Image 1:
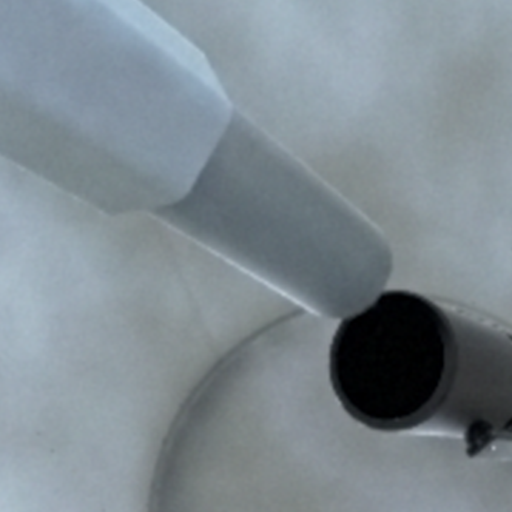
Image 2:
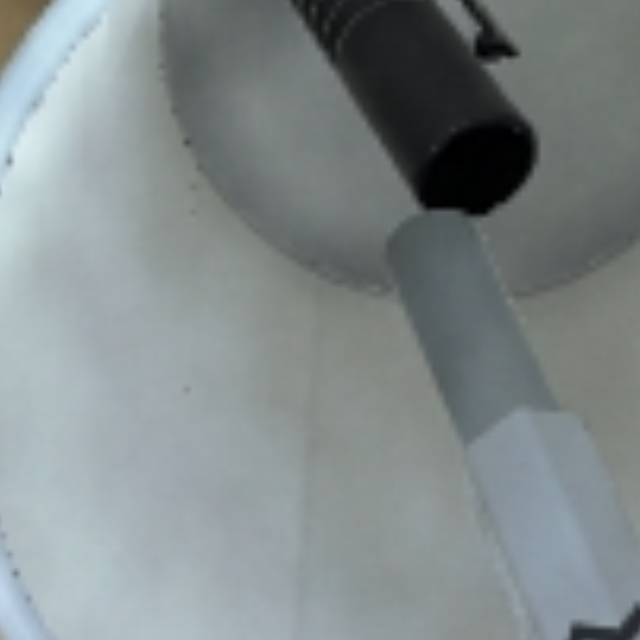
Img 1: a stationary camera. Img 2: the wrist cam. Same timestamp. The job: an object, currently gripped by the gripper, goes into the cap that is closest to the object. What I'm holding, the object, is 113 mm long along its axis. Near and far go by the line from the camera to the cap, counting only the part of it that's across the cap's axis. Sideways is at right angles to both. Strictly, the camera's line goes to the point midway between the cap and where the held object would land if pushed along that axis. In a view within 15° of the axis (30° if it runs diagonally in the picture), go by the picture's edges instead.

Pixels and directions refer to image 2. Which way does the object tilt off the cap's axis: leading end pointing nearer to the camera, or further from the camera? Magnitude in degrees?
Further, 6°

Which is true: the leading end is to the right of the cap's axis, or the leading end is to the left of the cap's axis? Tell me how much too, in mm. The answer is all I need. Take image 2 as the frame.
Left, 7.3 mm

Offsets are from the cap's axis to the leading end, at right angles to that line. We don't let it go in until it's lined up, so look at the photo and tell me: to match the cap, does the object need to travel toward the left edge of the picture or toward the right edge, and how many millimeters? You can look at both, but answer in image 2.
Toward the right edge, 7.3 mm
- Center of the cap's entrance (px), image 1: (388, 360)
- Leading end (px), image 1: (342, 267)
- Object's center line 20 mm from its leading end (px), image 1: (211, 173)
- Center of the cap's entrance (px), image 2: (478, 169)
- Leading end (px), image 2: (431, 247)
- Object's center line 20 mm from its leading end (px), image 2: (499, 400)
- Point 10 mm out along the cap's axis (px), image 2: (527, 239)
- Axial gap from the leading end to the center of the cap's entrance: 5.5 mm
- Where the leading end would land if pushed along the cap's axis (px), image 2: (406, 208)
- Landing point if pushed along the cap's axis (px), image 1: (372, 278)

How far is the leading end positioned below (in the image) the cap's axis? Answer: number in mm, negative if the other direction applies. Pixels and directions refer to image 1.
-6.3

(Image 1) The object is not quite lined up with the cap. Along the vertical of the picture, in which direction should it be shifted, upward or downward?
Downward
